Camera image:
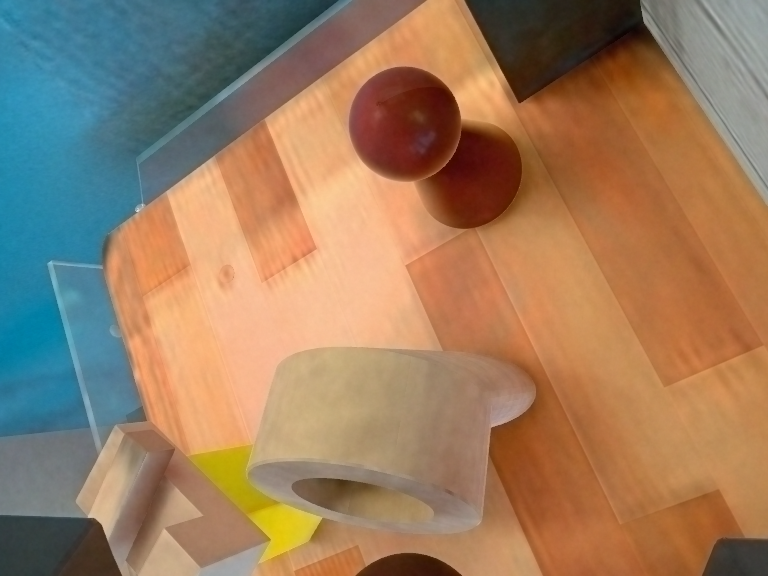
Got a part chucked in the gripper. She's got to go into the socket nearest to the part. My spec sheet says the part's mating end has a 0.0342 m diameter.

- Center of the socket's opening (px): (362, 501)
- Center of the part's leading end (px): (415, 554)
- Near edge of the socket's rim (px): (362, 482)
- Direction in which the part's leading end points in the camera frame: [0.10, -0.84, 0.54]
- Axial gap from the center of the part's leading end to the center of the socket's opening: 1.10 cm
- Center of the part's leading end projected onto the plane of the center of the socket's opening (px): (421, 507)
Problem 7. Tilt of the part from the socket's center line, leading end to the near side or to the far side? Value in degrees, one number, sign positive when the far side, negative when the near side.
1.3
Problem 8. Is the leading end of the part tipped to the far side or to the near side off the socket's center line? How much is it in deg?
1.3° to the far side
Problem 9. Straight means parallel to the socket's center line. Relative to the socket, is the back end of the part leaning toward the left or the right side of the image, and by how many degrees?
Toward the right side, 4.5 degrees
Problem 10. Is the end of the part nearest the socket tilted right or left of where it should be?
left
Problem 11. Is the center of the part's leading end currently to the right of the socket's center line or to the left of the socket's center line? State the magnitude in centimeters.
1.49 cm right
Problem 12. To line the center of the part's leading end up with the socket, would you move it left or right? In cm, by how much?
1.49 cm left
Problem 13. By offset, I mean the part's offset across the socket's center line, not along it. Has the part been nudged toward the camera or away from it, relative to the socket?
Toward it
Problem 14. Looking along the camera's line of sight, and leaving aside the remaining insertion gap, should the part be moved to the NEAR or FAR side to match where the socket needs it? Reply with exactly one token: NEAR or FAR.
FAR
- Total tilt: 4.7°
